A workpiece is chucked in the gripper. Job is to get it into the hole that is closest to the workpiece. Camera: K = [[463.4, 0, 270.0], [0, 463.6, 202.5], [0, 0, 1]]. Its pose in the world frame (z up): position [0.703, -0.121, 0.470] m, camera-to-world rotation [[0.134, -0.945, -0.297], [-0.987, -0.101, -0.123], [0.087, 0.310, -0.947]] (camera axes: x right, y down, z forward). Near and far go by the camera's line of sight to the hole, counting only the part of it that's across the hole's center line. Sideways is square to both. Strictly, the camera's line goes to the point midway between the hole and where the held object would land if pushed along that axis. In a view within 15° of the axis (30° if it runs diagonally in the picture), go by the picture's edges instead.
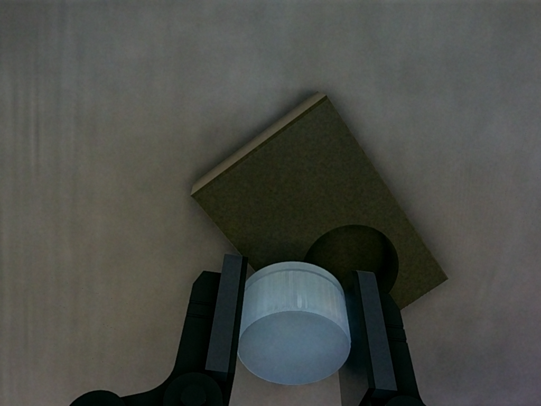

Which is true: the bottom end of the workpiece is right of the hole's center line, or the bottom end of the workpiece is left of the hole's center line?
Left
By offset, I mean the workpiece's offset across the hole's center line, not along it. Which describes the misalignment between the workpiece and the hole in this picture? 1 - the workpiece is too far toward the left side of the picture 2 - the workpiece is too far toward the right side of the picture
1
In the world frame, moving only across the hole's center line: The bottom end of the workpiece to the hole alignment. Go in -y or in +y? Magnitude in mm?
-y, 21.3 mm
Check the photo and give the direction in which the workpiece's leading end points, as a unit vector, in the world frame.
[0.27, -0.06, -0.96]
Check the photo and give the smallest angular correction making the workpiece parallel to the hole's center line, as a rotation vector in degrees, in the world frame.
[4, 16, 0]
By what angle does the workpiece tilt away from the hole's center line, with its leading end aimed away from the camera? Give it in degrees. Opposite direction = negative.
-12
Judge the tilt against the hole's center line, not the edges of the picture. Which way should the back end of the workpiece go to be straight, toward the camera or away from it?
Toward the camera, by 12°.
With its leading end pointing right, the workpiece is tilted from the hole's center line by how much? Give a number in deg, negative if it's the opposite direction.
+11
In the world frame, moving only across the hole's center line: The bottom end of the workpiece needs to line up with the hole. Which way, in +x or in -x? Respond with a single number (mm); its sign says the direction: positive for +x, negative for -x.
+3.6
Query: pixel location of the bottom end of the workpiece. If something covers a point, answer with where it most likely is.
[291, 301]
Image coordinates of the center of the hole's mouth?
[350, 270]
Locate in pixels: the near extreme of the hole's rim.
[334, 228]
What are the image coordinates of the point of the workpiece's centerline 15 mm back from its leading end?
[293, 342]
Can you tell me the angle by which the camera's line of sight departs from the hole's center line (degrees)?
30°
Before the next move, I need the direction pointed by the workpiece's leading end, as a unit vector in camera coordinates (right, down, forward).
[0.01, -0.55, 0.84]
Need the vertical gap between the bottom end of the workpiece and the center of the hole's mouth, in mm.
16.5 mm
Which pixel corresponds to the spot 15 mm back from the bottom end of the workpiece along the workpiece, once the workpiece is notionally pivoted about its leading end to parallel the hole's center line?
[299, 330]
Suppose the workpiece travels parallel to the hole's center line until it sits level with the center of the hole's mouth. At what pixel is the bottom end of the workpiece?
[285, 275]
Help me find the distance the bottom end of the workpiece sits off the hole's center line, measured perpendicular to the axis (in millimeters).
21.6 mm
